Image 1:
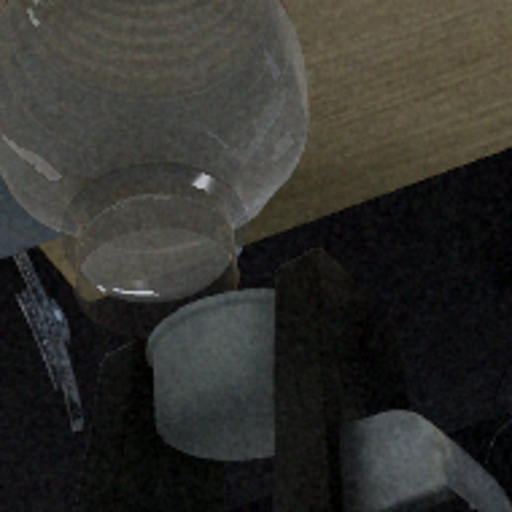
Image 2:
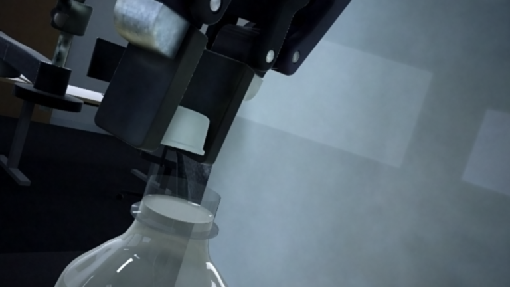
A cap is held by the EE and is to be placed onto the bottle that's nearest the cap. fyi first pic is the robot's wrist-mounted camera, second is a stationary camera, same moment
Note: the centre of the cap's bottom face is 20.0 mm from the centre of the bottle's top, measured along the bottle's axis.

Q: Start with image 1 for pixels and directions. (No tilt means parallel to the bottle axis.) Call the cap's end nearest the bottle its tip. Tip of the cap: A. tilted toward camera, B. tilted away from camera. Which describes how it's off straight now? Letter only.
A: A

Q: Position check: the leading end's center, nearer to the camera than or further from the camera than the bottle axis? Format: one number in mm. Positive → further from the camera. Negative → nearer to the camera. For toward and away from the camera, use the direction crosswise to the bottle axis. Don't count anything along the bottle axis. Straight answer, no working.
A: 0

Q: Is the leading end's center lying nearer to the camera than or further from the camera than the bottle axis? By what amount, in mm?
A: 0 mm
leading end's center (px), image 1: (247, 341)
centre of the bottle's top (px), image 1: (157, 251)
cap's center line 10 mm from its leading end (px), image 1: (253, 407)
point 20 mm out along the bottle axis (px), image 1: (161, 352)
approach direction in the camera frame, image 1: [-0.18, -0.60, 0.78]
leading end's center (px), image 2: (160, 143)
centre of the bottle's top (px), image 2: (178, 207)
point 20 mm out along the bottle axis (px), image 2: (196, 152)
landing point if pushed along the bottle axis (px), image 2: (143, 201)
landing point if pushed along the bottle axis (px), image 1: (233, 243)

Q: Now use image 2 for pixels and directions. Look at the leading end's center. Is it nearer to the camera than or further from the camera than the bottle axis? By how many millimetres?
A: nearer, 3 mm

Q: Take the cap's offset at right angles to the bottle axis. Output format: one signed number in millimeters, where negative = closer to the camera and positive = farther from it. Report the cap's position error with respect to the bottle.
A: -3
